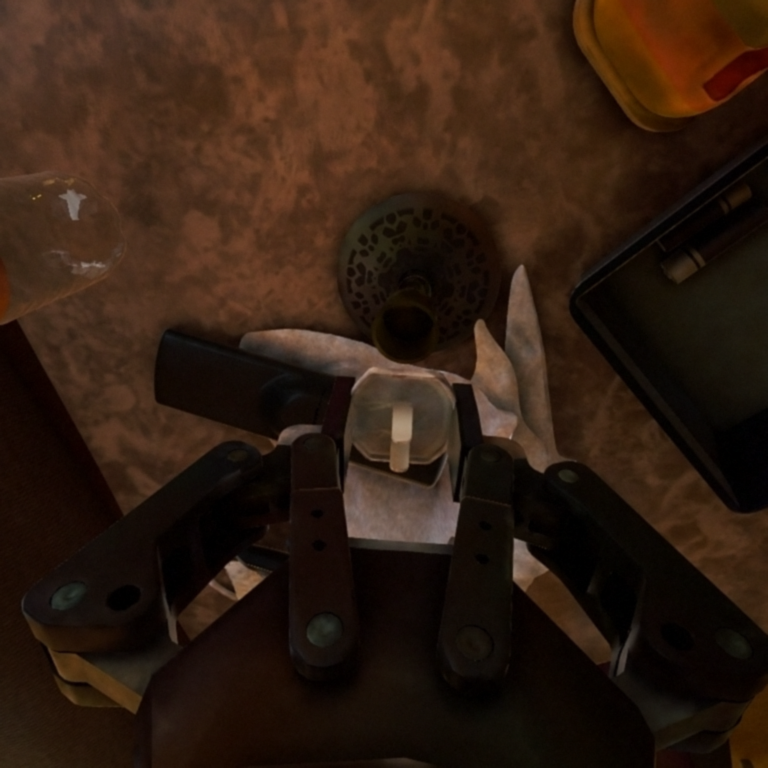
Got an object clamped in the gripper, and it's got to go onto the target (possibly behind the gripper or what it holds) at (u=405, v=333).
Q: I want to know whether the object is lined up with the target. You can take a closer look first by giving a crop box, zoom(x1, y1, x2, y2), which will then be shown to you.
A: zoom(270, 210, 580, 520)
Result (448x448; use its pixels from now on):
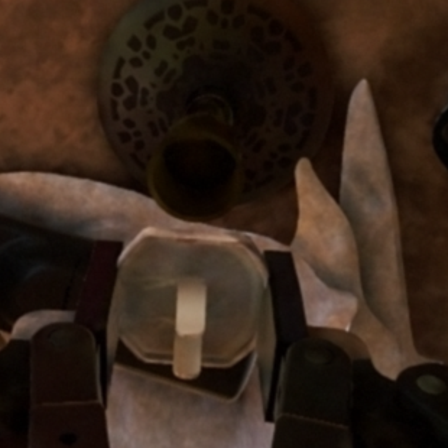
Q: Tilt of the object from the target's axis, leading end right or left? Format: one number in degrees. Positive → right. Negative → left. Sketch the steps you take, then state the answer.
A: Leading end at [190, 296]
10 mm back along its center line: [189, 327]
If it were straight, that would be at [186, 319]
The difference has a component of 4.1 px right
At about 4.54 px/mm, that's 4.1 / 4.54 = 0.9 mm
Its back end leans asin(0.9 / 10) = 5° that way, so its leading end points left
So: -5
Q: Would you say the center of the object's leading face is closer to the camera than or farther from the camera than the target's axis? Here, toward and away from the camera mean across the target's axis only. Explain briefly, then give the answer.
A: Leading end at [190, 296], target at [195, 178]
Gap along the axis ≈ 59.7 mm
Pushed straight on, it lands at [208, 196]
Its miss has a component of 15.8 px farther from the camera
Scale that way ≈ 3.09 px/mm
Offset = 15.8 / 3.09 = 5.1 mm
So: farther
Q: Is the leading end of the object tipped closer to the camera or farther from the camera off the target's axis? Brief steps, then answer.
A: Leading end at [190, 296]
10 mm back along its center line: [189, 327]
If it were straight, that would be at [186, 319]
The difference has a component of 7.6 px farther from the camera
At about 3.83 px/mm, that's 7.6 / 3.83 = 2.0 mm
Its back end leans asin(2.0 / 10) = 12° that way, so its leading end points closer to the camera
So: closer
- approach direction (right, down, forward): [0.12, -0.45, 0.88]
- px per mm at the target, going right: 3.3
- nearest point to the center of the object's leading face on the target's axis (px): [173, 273]
